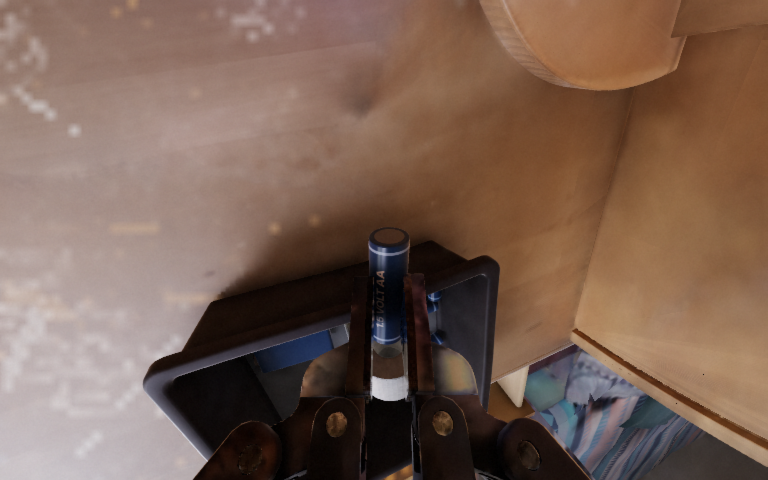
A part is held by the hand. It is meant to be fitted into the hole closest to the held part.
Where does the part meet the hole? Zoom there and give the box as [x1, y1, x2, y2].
[300, 240, 470, 410]
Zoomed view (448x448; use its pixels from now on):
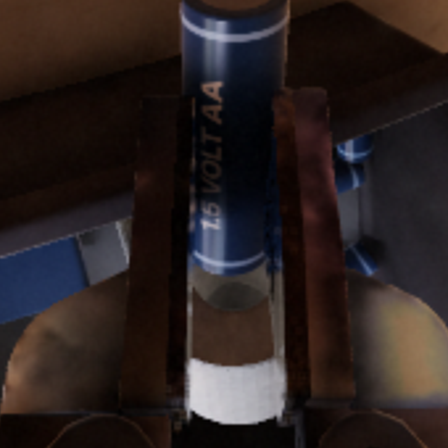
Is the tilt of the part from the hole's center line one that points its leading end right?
no
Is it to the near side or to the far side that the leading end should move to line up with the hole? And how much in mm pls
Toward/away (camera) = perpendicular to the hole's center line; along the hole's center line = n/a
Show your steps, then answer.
Leading end at [227, 245], hole at [232, 266]
Gap along the axis ≈ 13.4 mm
Pushed straight in, it lands at [231, 282]
Its miss has a component of 15.6 px to the near side
Scale that way ≈ 5.43 px/mm
Offset = 15.6 / 5.43 = 2.9 mm
Final answer: 2.9 mm to the far side
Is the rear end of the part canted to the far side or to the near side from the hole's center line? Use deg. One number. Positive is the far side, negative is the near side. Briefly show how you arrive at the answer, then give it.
Leading end at [227, 245]
30 mm back along its center line: [229, 97]
If it were straight, that would be at [217, 134]
The difference has a component of 40.3 px to the far side
At about 5.79 px/mm, that's 40.3 / 5.79 = 7.0 mm
Its rear end leans asin(7.0 / 30) = 13° that way, so its leading end points to the near side
Final answer: 13
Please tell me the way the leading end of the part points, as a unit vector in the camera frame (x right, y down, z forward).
[-0.01, 0.87, 0.50]
